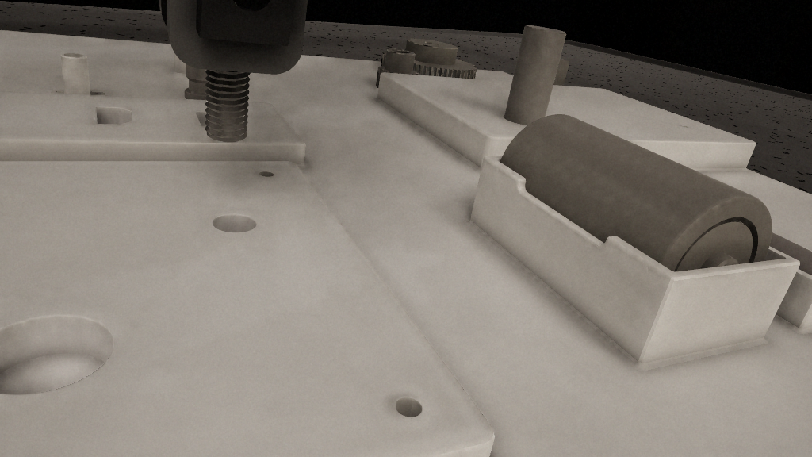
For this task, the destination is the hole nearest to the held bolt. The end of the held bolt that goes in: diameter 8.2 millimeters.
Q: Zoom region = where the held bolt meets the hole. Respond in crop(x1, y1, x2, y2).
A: crop(140, 70, 370, 300)
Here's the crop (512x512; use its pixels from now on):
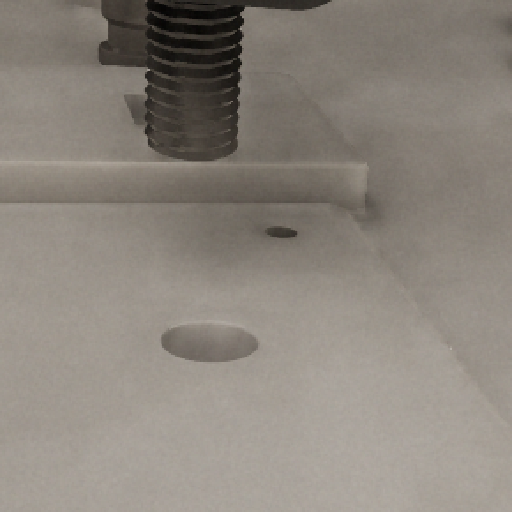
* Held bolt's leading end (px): (191, 143)
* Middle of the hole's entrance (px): (210, 340)
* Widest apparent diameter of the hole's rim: 96 px
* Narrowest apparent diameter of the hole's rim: 39 px
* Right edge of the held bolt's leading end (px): (238, 146)
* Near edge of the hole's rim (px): (210, 361)
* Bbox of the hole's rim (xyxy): [161, 321, 257, 360]
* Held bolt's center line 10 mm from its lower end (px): (194, 37)
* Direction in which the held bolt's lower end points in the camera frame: [-0.18, 0.86, 0.48]
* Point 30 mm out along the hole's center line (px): (218, 30)
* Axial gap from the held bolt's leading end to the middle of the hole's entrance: 19 mm
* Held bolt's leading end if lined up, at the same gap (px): (215, 153)
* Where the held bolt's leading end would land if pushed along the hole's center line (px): (187, 328)
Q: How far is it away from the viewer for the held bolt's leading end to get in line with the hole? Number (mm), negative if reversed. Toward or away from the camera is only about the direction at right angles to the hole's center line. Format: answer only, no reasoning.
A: -3
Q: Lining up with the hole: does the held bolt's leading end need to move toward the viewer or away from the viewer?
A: Toward
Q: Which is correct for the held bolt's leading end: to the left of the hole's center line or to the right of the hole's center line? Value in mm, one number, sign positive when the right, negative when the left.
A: -2
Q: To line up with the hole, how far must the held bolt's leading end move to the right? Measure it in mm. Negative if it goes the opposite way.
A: 2
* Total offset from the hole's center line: 3 mm
